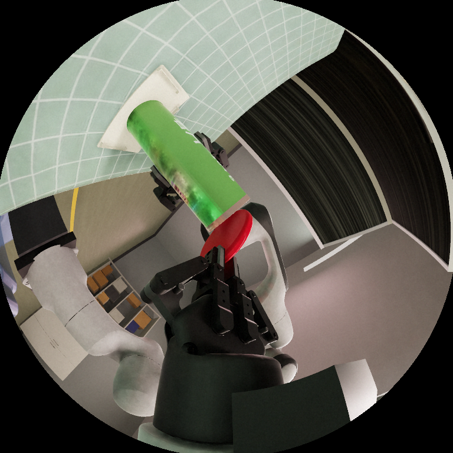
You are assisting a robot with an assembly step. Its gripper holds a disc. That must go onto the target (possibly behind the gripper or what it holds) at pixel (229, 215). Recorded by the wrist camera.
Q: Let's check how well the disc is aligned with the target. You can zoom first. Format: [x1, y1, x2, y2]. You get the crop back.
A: [150, 150, 280, 280]
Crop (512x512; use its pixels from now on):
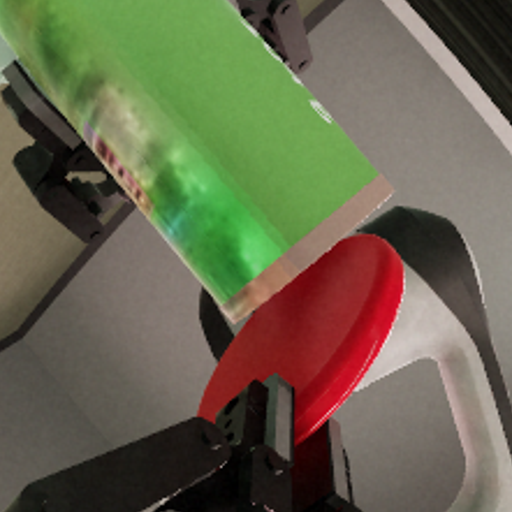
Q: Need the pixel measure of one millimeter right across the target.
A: 3.1
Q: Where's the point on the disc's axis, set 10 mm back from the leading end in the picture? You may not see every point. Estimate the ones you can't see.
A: (301, 353)
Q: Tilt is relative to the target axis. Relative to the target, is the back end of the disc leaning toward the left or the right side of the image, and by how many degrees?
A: Toward the right side, 9 degrees
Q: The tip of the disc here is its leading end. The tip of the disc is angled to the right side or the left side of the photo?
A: It is angled to the left side.
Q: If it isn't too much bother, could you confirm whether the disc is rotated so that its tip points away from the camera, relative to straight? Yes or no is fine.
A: No
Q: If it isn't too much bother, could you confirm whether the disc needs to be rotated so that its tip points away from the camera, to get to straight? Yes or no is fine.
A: Yes
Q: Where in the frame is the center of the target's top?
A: (313, 256)
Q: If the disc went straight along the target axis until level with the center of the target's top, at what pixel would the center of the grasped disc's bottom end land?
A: (253, 304)
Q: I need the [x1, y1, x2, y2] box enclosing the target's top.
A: [233, 190, 395, 324]
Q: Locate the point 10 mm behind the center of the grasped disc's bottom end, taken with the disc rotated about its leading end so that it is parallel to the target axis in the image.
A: (298, 357)
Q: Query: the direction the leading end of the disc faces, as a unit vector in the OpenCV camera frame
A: [-0.72, -0.62, -0.32]
